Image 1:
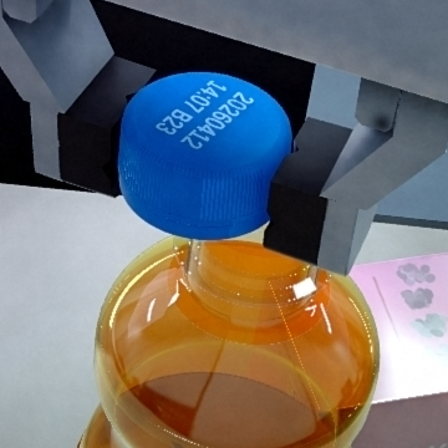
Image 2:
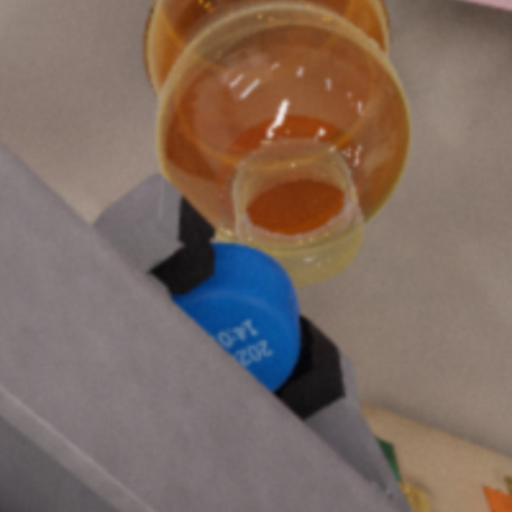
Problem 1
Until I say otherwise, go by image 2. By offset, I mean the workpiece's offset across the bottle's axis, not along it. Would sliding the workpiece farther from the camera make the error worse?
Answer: Yes
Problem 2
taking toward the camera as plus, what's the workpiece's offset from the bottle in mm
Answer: -3 mm
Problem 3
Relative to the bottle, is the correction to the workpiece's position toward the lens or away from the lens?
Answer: Toward the lens
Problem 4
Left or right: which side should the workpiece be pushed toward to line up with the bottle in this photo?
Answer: right
